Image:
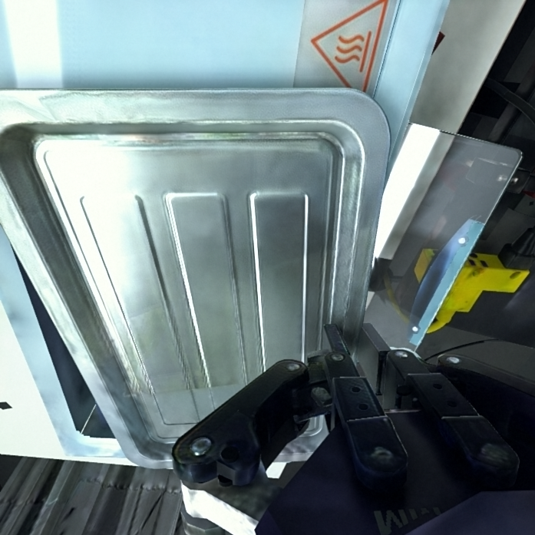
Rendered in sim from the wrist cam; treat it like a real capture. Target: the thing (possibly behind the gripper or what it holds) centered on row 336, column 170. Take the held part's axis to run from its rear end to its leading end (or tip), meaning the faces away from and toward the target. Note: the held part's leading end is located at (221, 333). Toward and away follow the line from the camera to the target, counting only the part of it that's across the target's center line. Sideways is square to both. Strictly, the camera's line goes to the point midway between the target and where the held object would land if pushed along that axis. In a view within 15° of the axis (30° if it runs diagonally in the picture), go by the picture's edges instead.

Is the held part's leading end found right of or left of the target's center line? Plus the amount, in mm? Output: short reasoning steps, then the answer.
Leading end at (221, 333), target at (170, 336)
Gap along the axis ≈ 5.6 mm
Pushed straight in, it lands at (222, 326)
Its miss has a component of 47.0 px right
Scale that way ≈ 1.81 px/mm
Offset = 47.0 / 1.81 = 26.0 mm
Final answer: Right, 26.0 mm
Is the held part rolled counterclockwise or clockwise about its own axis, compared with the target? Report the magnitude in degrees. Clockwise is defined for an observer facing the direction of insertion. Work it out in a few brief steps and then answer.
Across its leading end, its midline runs from (106, 337) to (331, 329)
Matched to the target, that would run from (101, 321) to (329, 343)
So it's rolled about 10° counterclockwise
Final answer: Counterclockwise, 10 degrees
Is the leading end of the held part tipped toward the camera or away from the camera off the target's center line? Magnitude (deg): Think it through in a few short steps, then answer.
If it were straight, the held part would be seen about 43° from end-on
It's seen about 42° from end-on
Its rear end leans 43 - 42 = 1° toward the camera, so its leading end points away from the camera
Final answer: Away, 1 degree
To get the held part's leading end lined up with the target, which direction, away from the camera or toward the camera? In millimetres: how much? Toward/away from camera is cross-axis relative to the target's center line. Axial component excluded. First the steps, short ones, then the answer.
Leading end at (221, 333), target at (170, 336)
Gap along the axis ≈ 5.6 mm
Pushed straight in, it lands at (222, 326)
Its miss has a component of 21.6 px toward the camera
Scale that way ≈ 1.29 px/mm
Offset = 21.6 / 1.29 = 16.7 mm
Final answer: Away, 16.7 mm
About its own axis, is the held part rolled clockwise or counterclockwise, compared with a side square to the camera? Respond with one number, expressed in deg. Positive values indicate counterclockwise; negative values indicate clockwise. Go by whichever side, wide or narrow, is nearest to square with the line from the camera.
15
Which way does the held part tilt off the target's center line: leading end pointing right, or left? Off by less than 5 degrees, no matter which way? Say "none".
none
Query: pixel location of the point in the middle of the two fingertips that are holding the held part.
(346, 341)
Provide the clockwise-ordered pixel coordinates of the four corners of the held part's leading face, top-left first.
(16, 130), (349, 128), (322, 434), (152, 442)
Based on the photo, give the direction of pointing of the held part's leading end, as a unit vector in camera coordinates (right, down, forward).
[-0.06, -0.56, 0.82]
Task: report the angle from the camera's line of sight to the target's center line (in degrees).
45 degrees
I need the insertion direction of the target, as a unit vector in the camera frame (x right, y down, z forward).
[-0.05, -0.58, 0.81]
